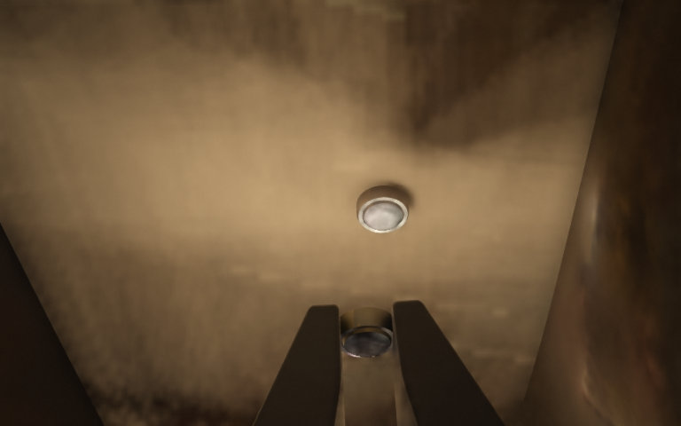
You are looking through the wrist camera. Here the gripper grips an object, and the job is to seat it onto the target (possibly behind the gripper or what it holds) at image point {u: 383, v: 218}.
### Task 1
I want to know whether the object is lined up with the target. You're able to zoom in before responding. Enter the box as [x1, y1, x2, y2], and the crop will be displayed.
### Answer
[220, 110, 510, 400]
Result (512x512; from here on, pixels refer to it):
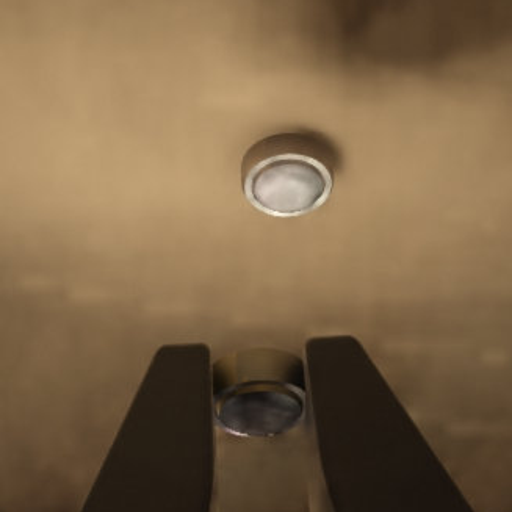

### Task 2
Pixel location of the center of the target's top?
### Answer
[288, 191]

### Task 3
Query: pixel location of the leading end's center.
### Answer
[257, 376]

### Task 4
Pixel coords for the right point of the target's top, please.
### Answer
[334, 188]

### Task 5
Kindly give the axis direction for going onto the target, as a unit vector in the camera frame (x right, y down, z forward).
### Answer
[-0.01, -0.69, 0.72]

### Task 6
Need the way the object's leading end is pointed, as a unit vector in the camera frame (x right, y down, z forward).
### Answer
[-0.03, -0.74, 0.67]

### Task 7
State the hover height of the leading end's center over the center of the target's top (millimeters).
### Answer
23.4

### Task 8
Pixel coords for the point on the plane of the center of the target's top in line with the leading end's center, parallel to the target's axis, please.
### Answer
[248, 175]

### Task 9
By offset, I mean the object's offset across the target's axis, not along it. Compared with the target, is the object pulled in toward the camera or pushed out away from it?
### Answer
Pulled in

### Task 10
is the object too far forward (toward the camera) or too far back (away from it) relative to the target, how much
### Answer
too far forward, 2.3 mm

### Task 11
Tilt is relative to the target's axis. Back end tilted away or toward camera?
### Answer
away

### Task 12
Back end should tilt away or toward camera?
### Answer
toward
